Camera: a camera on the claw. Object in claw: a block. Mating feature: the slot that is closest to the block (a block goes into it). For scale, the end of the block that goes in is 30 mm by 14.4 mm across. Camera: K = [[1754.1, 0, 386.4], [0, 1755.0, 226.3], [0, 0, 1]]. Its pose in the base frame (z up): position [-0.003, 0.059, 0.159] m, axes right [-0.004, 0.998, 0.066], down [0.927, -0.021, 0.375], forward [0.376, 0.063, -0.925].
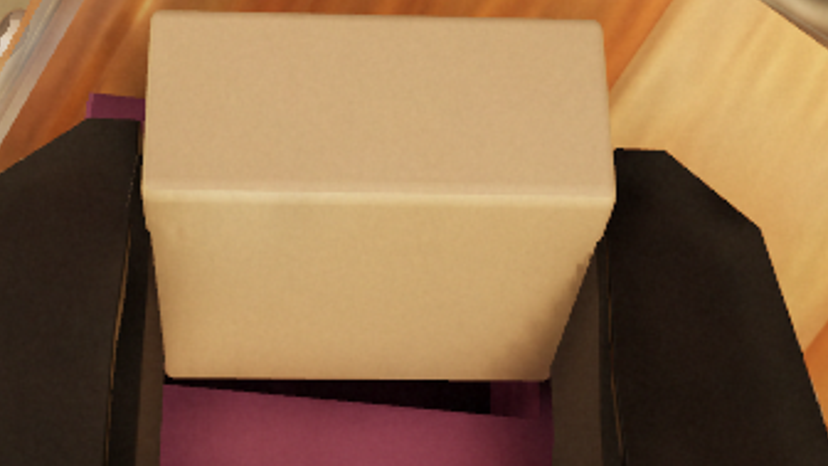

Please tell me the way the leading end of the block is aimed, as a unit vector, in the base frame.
[0.75, -0.02, -0.66]
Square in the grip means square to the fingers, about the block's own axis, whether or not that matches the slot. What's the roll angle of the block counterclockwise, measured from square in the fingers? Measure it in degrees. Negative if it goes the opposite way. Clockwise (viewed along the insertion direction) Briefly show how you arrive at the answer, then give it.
Across its leading end, its midline runs from (168, 298) to (544, 302)
Square in the fingers, that would run from (168, 294) to (544, 306)
So it's rolled about 1° counterclockwise
=> +1
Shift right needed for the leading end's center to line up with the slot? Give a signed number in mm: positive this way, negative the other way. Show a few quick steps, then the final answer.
Leading end at (357, 300), slot at (352, 319)
Gap along the axis ≈ 2.7 mm
Pushed straight in, it lands at (353, 317)
Its miss has a component of 0.2 px right
Scale that way ≈ 12.36 px/mm
Offset = 0.2 / 12.36 = 0.0 mm
=> 0.0
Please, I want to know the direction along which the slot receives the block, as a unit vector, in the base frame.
[0.81, -0.12, -0.57]
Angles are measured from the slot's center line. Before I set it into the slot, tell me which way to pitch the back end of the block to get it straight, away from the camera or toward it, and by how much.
Away from the camera by 8°
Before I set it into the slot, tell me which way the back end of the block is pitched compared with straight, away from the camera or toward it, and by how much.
Toward the camera by 8°
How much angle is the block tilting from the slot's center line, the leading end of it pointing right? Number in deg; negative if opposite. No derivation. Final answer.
+4
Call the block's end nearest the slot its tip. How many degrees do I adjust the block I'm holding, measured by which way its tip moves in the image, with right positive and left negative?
-4°
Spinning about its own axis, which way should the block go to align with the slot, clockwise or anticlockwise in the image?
It should go clockwise.
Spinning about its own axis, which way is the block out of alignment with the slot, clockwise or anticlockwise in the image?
It's out anticlockwise.
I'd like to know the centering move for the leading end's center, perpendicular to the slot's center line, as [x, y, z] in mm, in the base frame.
[0.1, -0.1, 0.1]
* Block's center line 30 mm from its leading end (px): (379, 109)
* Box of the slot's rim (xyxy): [153, 221, 539, 420]
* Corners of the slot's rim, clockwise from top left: (170, 221), (535, 260), (539, 420), (153, 383)
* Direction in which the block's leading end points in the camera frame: [-0.06, 0.45, 0.89]
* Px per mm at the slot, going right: 12.4
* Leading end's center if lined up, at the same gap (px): (357, 302)
